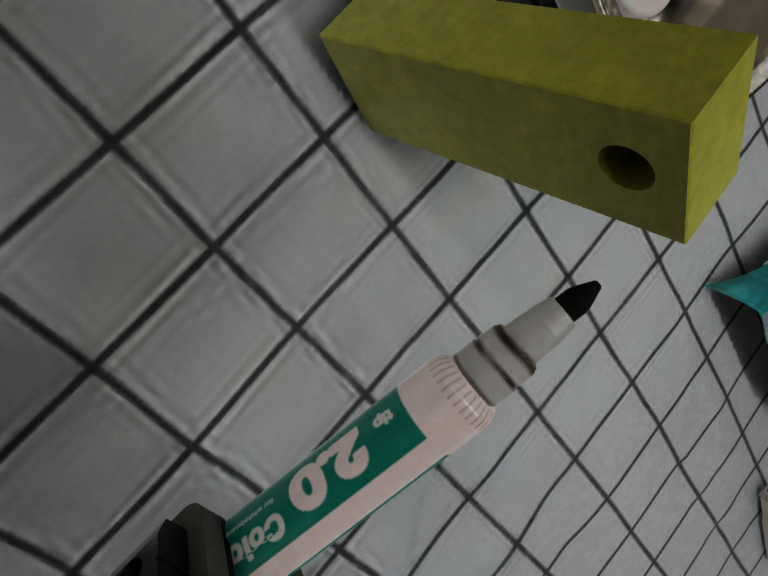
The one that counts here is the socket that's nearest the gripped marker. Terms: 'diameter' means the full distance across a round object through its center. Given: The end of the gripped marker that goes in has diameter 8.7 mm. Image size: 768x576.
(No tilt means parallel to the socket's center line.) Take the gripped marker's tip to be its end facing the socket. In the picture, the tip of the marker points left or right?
right
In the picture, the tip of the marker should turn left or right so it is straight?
left
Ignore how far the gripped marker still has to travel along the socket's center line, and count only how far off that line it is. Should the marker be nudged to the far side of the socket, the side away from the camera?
Yes
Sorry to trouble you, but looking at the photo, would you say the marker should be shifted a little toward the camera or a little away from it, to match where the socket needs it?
away
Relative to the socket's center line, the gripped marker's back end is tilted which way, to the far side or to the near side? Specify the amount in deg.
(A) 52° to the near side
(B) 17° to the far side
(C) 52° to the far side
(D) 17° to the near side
B
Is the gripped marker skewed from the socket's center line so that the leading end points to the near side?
yes
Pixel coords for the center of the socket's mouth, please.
(625, 168)
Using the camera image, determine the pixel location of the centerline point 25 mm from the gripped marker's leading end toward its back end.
(489, 368)
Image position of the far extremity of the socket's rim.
(615, 183)
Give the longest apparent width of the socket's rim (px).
63
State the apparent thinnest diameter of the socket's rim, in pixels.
37
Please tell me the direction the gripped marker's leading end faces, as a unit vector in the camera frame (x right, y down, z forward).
[0.76, -0.63, -0.14]
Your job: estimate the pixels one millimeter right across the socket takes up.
5.0
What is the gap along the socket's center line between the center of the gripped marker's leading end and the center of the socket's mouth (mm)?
27
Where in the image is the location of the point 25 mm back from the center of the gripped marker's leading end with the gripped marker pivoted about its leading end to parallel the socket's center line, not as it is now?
(518, 393)
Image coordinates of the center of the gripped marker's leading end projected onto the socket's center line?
(549, 267)
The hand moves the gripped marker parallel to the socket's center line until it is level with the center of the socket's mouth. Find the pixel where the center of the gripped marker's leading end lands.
(678, 176)
